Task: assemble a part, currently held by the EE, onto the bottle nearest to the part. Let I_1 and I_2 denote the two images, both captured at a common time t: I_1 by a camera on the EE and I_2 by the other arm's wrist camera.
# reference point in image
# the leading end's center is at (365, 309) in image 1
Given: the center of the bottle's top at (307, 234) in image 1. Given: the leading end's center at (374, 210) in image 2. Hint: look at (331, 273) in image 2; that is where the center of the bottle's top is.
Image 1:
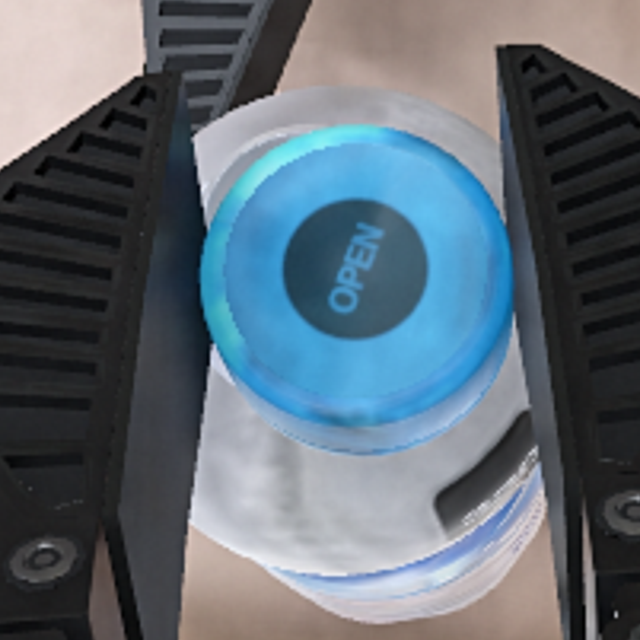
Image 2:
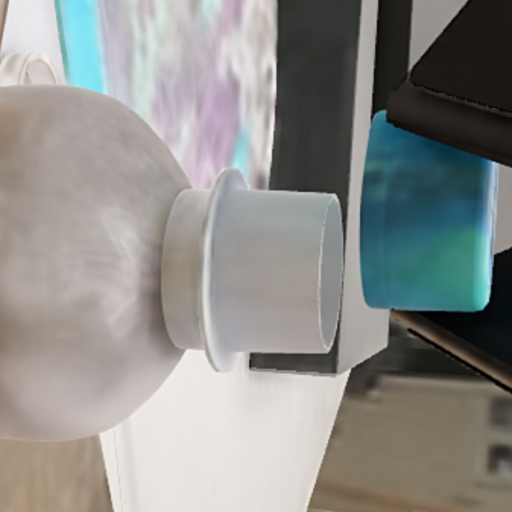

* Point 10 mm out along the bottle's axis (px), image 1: (298, 210)
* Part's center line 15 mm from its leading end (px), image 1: (356, 273)
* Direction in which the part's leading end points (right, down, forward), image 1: [0.01, 0.27, 0.96]
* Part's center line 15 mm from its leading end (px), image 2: (479, 211)
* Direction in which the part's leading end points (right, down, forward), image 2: [-0.88, -0.06, 0.46]
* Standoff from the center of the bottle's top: 5.3 mm
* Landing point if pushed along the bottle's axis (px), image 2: (339, 210)
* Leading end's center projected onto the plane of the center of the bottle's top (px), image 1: (368, 320)
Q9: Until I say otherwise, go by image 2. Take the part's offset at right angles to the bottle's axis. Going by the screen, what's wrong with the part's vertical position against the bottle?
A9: It's high
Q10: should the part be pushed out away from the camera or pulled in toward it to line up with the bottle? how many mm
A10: pulled in toward the camera, 5.9 mm
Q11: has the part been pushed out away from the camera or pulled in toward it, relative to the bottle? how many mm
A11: pushed out away from the camera, 5.9 mm
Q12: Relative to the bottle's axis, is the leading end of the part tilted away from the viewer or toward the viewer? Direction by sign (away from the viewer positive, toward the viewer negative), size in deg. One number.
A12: +1
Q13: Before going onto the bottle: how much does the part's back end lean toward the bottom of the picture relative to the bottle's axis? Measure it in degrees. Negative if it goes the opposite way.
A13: 0
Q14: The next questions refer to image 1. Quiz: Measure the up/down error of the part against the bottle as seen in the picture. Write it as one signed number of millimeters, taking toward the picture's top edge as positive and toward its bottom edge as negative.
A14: -9.5 mm
